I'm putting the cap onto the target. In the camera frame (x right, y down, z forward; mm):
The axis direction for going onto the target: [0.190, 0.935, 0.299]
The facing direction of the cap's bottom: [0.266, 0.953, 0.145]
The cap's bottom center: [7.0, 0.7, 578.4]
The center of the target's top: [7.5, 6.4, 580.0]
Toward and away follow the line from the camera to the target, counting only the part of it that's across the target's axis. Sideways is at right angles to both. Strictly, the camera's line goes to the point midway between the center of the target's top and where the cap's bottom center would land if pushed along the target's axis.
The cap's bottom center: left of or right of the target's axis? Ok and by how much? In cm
Right, 0.06 cm

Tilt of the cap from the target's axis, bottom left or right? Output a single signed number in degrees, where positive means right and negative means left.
4

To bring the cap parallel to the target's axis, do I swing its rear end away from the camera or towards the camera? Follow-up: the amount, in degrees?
Towards, 9 degrees
